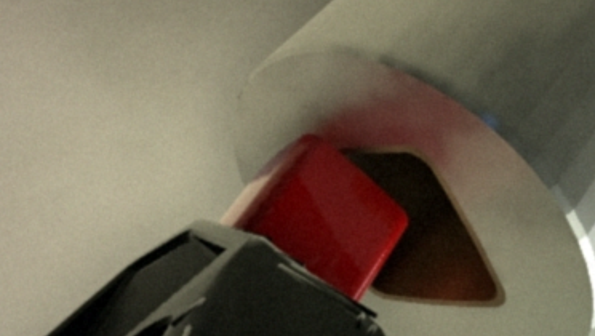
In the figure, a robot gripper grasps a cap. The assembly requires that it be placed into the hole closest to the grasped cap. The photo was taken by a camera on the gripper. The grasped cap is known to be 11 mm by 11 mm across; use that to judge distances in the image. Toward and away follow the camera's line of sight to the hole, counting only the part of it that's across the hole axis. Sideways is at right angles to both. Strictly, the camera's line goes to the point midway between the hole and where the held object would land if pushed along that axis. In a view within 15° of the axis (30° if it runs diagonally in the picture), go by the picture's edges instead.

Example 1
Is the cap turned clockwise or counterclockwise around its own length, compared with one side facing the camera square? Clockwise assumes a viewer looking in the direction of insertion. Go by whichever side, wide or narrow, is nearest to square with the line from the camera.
clockwise

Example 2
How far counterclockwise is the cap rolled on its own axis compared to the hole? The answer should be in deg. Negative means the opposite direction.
21

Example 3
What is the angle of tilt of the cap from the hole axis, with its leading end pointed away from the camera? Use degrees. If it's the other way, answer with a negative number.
-2

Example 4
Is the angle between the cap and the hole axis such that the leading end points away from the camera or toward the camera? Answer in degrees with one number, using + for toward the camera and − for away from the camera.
2

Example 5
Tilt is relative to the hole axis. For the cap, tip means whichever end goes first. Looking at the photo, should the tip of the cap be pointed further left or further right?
It should be pointed further right.
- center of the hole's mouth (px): (395, 228)
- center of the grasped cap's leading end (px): (332, 194)
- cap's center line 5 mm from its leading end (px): (299, 239)
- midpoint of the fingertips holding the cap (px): (235, 315)
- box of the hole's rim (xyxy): [291, 148, 508, 304]
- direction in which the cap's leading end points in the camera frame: [0.52, -0.64, 0.57]
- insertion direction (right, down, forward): [0.59, -0.55, 0.59]
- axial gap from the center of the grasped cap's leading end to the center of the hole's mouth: 1 mm
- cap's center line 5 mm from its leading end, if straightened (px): (295, 234)
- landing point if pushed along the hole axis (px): (341, 184)
